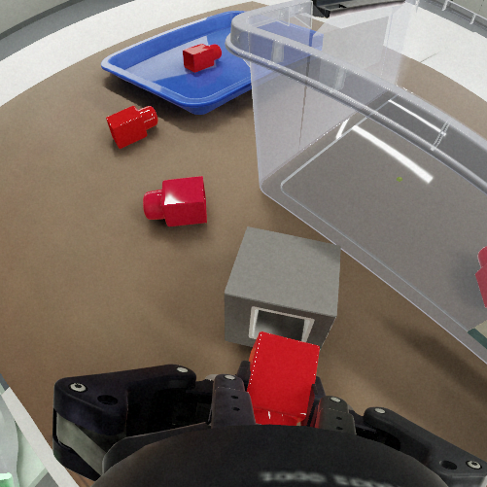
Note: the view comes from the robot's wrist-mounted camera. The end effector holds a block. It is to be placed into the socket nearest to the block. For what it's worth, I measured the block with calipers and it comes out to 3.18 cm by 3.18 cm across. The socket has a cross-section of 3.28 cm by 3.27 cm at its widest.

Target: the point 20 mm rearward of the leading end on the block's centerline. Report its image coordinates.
(276, 383)
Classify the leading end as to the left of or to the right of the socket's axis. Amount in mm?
4.4 mm right
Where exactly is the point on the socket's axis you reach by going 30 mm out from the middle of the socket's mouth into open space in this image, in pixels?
(270, 372)
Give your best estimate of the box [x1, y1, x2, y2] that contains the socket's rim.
[251, 309, 310, 346]
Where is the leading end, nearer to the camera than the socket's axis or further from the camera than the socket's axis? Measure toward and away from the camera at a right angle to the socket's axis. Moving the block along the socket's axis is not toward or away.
nearer
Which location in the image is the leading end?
(283, 349)
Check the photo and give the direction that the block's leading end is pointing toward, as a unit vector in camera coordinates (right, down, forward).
[0.19, -0.77, 0.61]
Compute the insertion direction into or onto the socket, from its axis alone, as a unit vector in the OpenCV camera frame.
[0.18, -0.71, 0.68]
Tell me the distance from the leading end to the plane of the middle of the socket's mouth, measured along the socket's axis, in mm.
21.9
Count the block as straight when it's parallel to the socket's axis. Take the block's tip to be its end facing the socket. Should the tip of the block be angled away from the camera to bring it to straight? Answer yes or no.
yes
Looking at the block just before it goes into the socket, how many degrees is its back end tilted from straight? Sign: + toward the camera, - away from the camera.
-5.3°
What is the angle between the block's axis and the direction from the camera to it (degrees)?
67.2
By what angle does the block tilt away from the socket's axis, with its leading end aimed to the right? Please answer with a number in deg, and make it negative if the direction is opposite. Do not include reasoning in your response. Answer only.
0.2
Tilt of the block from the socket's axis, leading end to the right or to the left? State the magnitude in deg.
0.2° right
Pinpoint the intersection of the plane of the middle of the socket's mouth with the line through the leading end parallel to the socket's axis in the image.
(289, 316)
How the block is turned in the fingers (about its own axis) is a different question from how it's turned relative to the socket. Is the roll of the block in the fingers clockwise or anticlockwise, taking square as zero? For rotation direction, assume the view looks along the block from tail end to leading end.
clockwise
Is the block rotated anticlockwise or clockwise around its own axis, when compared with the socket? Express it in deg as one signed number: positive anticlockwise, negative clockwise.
-6.5
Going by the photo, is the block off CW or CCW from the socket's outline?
It's off 6.5° CW.
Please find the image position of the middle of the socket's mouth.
(279, 329)
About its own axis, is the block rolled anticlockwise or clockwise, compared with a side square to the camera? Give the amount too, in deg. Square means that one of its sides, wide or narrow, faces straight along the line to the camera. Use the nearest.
9.3° clockwise
